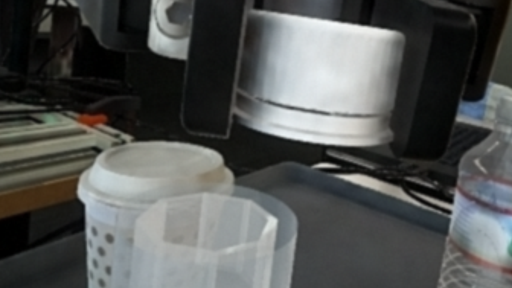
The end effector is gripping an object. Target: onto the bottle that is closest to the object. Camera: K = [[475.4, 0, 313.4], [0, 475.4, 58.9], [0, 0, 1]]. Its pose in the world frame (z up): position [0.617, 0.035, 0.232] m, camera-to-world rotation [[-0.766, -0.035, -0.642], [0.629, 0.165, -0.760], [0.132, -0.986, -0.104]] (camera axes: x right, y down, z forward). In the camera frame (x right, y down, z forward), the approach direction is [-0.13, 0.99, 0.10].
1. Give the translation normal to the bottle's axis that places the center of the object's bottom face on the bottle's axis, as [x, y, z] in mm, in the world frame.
[13.0, -5.6, 0.0]
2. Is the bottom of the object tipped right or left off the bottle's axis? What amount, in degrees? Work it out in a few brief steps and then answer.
Bottom at x=310, y=122
10 mm back along its center line: x=319, y=61
If it were straight, that would be at x=318, y=61
The difference has a component of 1.2 px right
At about 6.29 px/mm, that's 1.2 / 6.29 = 0.2 mm
Its rear end leans asin(0.2 / 10) = 1° that way, so its bottom points left
Answer: 1° left
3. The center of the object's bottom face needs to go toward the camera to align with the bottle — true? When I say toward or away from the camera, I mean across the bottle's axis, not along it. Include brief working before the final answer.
Bottom at x=310, y=122, bottle at x=209, y=219
Gap along the axis ≈ 16.4 mm
Pushed straight on, it lands at x=297, y=219
Its miss has a component of 8.4 px away from the camera
Scale that way ≈ 2.83 px/mm
Offset = 8.4 / 2.83 = 3.0 mm
Answer: Yes
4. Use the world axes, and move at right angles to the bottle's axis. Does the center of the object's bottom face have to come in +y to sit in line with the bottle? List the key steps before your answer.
Move right ≈ -13.8 mm, along [-0.81, 0.58, 0.00]
Move away from the camera ≈ -3.0 mm, along [-0.58, -0.81, 0.00]
y: -13.8 × 0.58 + -3.0 × -0.81 = -5.6 mm
Answer: No
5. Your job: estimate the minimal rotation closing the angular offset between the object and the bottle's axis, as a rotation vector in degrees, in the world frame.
[0, 1, 0]
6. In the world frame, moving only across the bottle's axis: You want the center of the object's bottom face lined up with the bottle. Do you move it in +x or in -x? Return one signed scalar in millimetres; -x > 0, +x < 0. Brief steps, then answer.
Move right ≈ -13.8 mm, along [-0.81, 0.58, 0.00]
Move away from the camera ≈ -3.0 mm, along [-0.58, -0.81, 0.00]
x: -13.8 × -0.81 + -3.0 × -0.58 = 12.9 mm
Answer: -12.9
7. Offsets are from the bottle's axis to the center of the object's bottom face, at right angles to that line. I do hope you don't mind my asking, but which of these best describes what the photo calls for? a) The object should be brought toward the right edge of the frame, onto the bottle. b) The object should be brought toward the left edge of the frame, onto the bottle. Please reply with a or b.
b
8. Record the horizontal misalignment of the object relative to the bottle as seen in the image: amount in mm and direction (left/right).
13.8 mm right
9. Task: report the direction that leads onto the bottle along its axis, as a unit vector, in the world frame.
[0.00, 0.00, -1.00]
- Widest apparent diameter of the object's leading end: 174 px
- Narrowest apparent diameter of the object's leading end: 39 px
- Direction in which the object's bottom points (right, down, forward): [-0.15, 0.98, 0.09]
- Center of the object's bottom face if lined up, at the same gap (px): x=221, y=117
